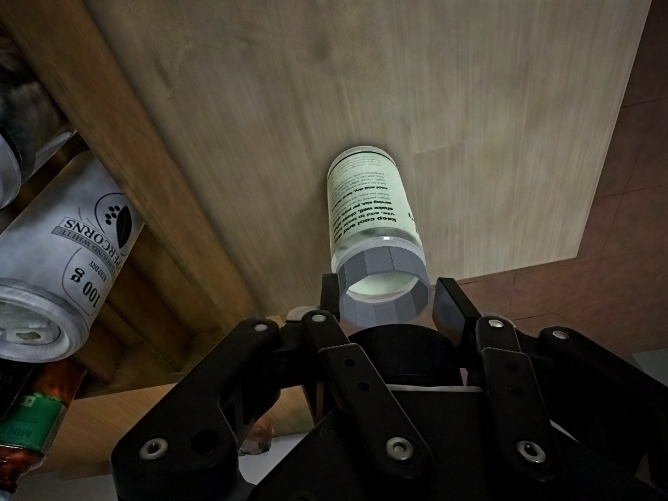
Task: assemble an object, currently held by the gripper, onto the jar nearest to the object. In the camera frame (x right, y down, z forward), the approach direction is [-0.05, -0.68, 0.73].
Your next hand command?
Swing the object's rear end 4 degrees right, pivoting on its leading end. Shift the object 1.7 mm right. Then slide it straight on.
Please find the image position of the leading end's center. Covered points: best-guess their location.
[392, 358]
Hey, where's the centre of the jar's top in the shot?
[385, 302]
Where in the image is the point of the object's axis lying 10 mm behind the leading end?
[395, 382]
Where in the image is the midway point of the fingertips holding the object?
[384, 293]
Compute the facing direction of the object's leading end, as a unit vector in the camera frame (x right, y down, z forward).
[0.01, -0.70, 0.72]
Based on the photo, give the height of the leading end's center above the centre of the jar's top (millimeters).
28.8 mm
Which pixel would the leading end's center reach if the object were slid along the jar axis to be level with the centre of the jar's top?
[381, 302]
